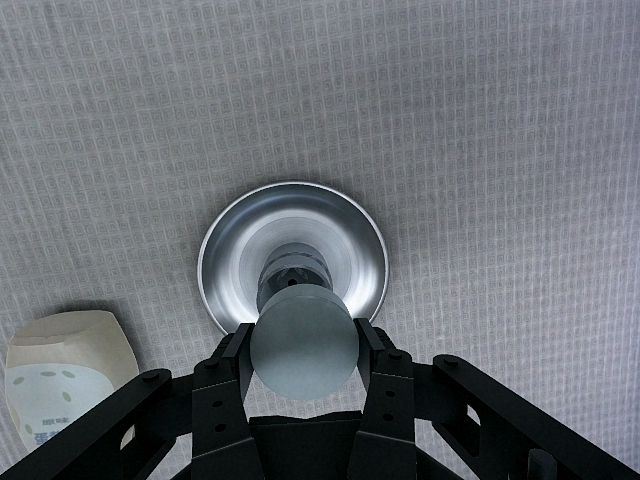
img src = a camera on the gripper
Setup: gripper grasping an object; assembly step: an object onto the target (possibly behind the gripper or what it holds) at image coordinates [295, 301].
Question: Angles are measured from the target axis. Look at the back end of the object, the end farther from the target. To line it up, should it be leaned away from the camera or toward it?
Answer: Away

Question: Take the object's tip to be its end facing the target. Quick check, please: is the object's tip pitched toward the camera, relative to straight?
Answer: No

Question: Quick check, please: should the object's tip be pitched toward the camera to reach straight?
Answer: Yes

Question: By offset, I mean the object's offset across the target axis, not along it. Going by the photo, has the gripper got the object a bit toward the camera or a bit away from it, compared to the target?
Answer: A bit away from the camera, 10.6 mm.

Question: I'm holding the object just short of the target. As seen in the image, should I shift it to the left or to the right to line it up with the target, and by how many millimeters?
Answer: To the left, 5.0 mm

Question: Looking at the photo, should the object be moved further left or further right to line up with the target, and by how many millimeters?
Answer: Further left, 5.0 mm
